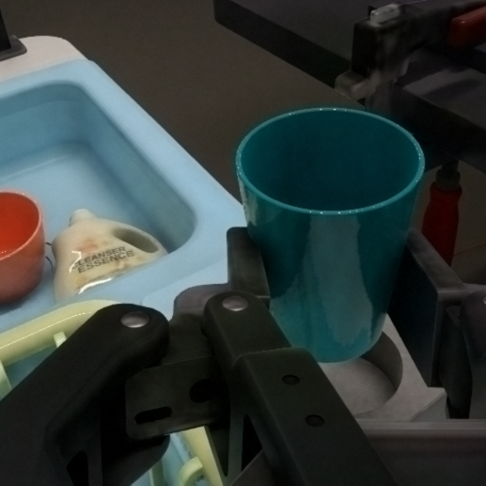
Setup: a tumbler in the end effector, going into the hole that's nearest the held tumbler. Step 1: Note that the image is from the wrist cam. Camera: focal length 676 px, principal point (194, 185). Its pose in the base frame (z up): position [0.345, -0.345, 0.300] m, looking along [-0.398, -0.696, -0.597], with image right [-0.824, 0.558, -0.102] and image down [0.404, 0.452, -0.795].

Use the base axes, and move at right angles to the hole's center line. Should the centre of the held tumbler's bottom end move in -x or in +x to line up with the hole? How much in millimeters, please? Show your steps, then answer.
Move right ≈ 4.8 mm, along [-0.71, 0.70, 0.00]
Move away from the camera ≈ 8.8 mm, along [-0.70, -0.71, 0.00]
x: 4.8 × -0.71 + 8.8 × -0.7 = -9.6 mm
So: 9.6 mm -x

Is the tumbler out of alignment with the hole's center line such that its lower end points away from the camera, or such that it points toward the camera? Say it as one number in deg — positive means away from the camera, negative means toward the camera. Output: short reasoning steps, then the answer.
If it were straight, the tumbler would be seen about 42° from end-on
It's seen about 42° from end-on
Its rear end leans 42 - 42 = 0°
So: 0

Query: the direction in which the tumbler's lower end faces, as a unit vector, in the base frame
[0.00, 0.00, -1.00]

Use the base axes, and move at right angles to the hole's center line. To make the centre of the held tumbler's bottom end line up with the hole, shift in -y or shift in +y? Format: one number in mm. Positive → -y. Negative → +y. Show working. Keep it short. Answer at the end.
Move right ≈ 4.8 mm, along [-0.71, 0.70, 0.00]
Move away from the camera ≈ 8.8 mm, along [-0.70, -0.71, 0.00]
y: 4.8 × 0.7 + 8.8 × -0.71 = -2.9 mm
So: 2.9

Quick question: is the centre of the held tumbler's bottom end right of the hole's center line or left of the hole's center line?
Left

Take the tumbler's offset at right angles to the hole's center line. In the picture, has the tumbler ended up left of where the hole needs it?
Yes

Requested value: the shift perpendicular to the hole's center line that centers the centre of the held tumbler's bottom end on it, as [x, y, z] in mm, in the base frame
[-9.6, -2.9, 0.0]

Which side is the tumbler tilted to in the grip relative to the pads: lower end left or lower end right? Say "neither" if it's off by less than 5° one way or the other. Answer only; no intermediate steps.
Right

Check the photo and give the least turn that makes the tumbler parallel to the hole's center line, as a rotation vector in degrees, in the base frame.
[0, 0, 0]

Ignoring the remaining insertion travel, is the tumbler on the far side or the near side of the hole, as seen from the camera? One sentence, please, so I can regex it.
It is on the near side.

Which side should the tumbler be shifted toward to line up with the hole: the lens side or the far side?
the far side
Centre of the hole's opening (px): (339, 361)
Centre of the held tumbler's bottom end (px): (323, 317)
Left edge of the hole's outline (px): (278, 356)
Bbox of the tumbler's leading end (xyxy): [265, 276, 383, 365]
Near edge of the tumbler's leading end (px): (321, 364)
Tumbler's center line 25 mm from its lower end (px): (325, 248)
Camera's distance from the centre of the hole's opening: 21.5 cm
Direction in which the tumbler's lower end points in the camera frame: [0.10, 0.79, 0.60]
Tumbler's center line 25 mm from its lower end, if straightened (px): (325, 248)
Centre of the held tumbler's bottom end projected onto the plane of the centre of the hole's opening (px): (322, 384)
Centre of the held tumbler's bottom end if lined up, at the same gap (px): (342, 294)
